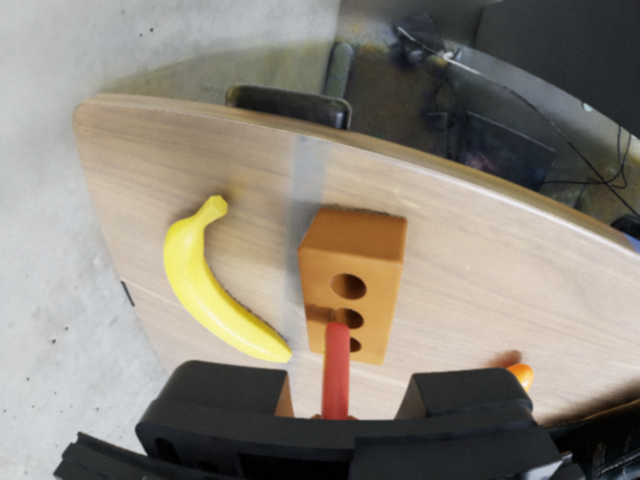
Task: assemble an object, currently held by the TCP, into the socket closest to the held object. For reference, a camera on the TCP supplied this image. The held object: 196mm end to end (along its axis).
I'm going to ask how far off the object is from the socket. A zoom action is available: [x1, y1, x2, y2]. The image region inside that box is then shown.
[250, 280, 390, 420]
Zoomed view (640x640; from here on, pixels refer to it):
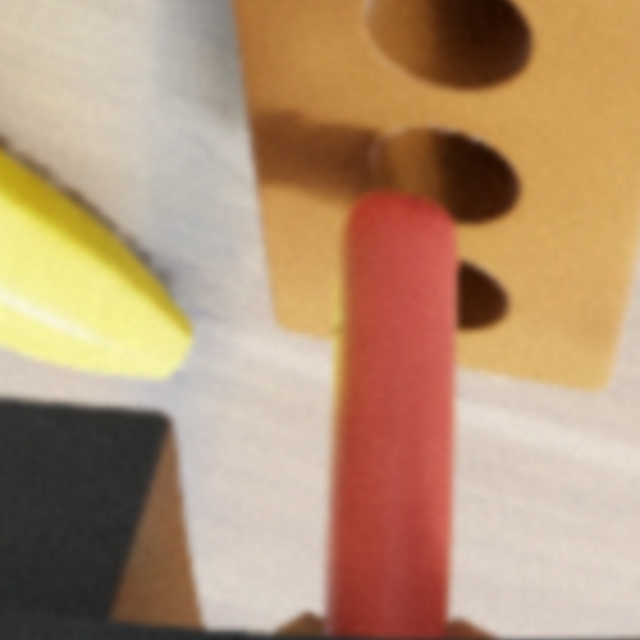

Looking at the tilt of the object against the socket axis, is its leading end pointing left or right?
left

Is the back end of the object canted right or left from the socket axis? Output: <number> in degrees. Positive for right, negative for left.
+9

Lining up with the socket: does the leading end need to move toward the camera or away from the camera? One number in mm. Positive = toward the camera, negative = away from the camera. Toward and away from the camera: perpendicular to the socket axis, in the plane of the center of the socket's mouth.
+0.9

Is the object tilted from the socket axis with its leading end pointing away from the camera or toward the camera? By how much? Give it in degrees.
0 degrees

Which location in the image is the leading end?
(398, 207)

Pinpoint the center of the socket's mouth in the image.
(443, 178)

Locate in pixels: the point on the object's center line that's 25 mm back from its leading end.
(377, 377)

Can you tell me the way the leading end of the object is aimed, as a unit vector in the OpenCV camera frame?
[0.13, -0.64, 0.76]

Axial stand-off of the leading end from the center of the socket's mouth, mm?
5.9 mm

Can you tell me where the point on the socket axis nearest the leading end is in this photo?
(433, 213)

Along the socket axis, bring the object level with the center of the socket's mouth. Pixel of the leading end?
(409, 172)

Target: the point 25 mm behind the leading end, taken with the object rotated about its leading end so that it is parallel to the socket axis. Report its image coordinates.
(345, 369)
